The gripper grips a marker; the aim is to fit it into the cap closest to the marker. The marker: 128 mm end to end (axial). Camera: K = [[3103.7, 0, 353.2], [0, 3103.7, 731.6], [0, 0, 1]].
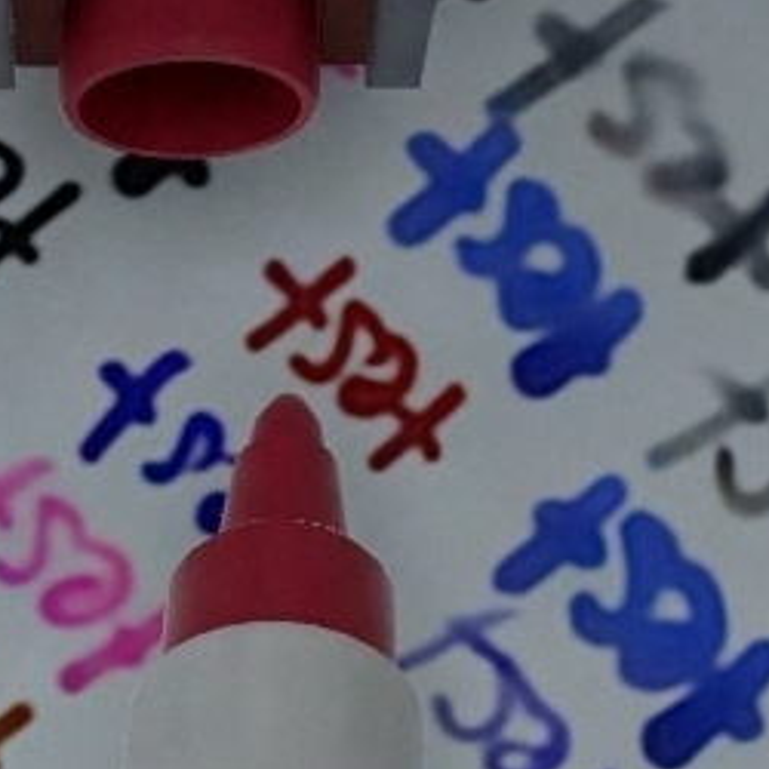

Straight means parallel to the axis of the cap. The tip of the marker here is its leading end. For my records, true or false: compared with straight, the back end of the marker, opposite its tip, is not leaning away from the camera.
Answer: True
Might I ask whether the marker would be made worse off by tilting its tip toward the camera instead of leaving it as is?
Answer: No
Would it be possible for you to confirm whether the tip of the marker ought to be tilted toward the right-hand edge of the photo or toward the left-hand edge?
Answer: It ought to be tilted toward the left-hand edge.
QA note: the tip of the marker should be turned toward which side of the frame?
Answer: Left
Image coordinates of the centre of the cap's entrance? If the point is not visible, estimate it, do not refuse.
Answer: (189, 108)
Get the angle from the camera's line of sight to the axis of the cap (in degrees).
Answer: 66°
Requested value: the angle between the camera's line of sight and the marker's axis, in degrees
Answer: 41°
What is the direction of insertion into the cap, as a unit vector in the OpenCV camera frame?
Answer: [-0.04, -0.98, 0.22]
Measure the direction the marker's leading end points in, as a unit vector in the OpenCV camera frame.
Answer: [0.01, -0.74, 0.67]
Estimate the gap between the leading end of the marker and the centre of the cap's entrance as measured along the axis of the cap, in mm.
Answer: 19.2 mm
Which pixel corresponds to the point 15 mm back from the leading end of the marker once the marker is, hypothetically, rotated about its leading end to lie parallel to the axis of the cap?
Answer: (296, 635)
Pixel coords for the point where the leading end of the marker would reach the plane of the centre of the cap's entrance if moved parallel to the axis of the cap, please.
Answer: (279, 104)
